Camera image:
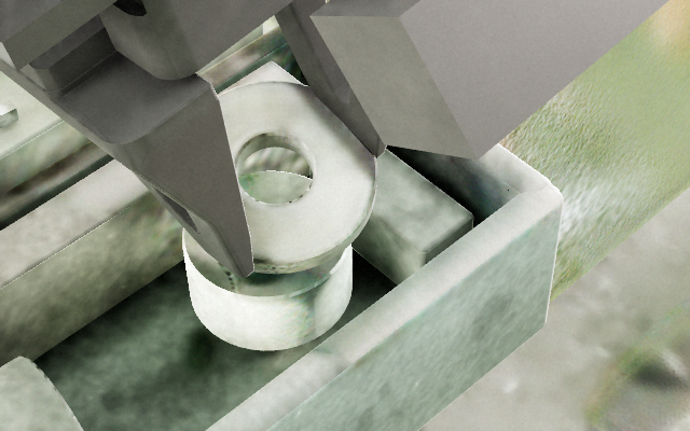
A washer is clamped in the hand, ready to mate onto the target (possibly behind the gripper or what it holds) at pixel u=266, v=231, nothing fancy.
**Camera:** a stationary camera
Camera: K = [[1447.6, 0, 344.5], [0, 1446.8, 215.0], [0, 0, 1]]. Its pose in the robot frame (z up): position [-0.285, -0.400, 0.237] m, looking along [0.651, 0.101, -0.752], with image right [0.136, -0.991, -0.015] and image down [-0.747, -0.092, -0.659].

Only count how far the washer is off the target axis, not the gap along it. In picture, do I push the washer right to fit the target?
No
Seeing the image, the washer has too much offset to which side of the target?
The right
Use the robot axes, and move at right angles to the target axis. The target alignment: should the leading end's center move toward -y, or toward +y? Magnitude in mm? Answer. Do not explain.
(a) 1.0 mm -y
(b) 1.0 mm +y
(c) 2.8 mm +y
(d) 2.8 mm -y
c
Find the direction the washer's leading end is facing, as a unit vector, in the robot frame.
[0.26, 0.10, -0.96]
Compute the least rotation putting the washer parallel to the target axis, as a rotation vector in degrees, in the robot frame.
[-6, 15, 0]
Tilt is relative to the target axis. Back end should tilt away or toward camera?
away
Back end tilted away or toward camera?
toward
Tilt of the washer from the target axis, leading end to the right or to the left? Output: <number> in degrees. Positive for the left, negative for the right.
2.3
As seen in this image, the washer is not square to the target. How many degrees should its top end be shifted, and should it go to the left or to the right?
2.3 degrees, to the left
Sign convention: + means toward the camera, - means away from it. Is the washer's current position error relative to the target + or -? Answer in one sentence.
The error is -.
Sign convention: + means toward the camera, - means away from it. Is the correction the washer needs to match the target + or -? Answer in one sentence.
The correction is +.
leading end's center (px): [275, 181]
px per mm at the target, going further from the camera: 3.2
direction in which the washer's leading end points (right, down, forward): [-0.05, 0.43, 0.90]
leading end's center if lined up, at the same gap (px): [262, 184]
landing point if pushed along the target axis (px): [279, 228]
